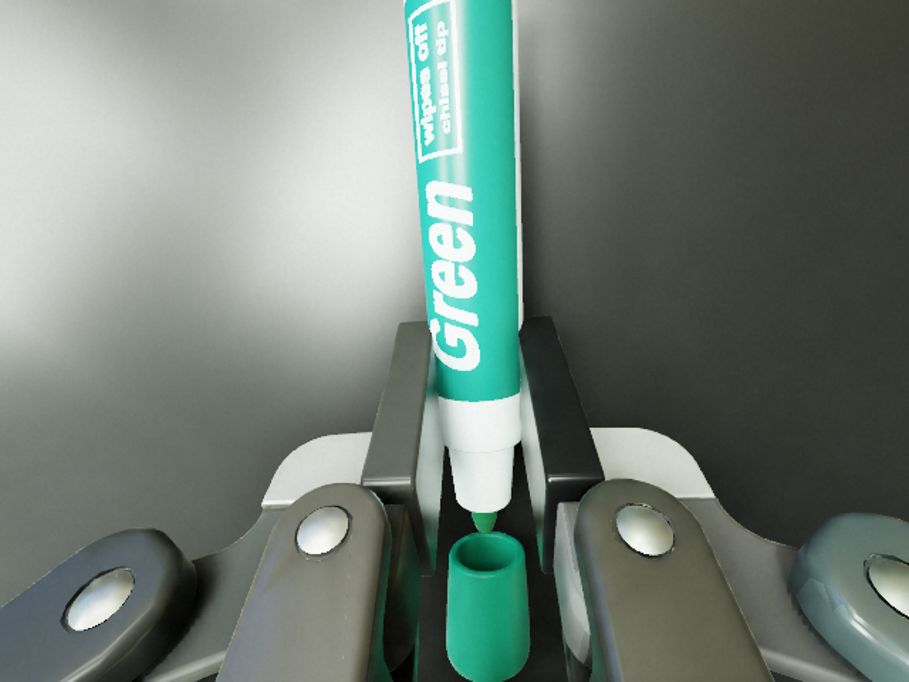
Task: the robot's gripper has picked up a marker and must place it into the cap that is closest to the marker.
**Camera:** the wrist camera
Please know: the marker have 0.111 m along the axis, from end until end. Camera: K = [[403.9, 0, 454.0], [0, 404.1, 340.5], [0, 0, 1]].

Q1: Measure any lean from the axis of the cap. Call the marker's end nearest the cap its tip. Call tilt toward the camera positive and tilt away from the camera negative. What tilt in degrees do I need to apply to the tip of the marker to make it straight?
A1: +5°

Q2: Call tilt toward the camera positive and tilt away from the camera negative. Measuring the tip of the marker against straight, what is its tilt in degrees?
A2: -5°

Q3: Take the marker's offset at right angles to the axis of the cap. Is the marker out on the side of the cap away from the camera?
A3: No

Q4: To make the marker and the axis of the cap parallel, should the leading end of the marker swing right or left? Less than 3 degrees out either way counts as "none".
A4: none

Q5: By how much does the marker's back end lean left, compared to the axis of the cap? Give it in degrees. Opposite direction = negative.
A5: -1

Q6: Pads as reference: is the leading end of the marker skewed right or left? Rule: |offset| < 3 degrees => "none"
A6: none

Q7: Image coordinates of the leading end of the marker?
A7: (485, 528)

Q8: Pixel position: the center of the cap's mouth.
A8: (486, 551)

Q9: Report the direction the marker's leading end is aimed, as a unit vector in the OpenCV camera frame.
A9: [0.06, 0.98, 0.19]

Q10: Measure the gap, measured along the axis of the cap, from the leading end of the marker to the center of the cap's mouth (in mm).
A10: 7 mm

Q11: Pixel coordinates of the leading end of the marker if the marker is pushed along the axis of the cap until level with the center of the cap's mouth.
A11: (487, 560)

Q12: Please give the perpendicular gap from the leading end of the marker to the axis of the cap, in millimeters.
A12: 3 mm
